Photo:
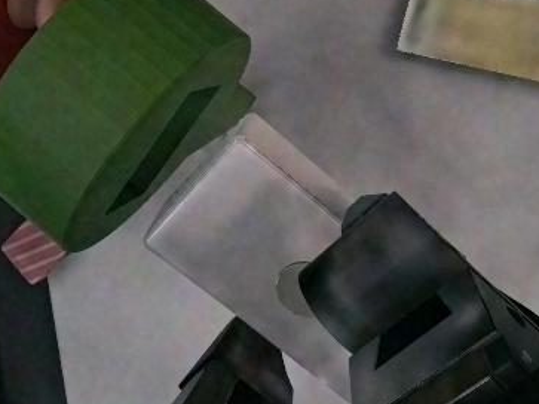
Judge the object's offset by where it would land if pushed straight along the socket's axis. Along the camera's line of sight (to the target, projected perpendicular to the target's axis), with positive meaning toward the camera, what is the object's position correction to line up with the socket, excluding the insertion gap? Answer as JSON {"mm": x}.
{"mm": -16}
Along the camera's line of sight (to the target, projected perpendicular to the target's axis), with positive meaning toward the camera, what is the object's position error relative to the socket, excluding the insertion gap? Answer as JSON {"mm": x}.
{"mm": 16}
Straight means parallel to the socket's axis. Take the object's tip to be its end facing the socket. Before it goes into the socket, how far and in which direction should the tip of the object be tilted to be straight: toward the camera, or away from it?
13° away from the camera
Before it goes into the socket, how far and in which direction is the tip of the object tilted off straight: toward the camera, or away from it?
13° toward the camera
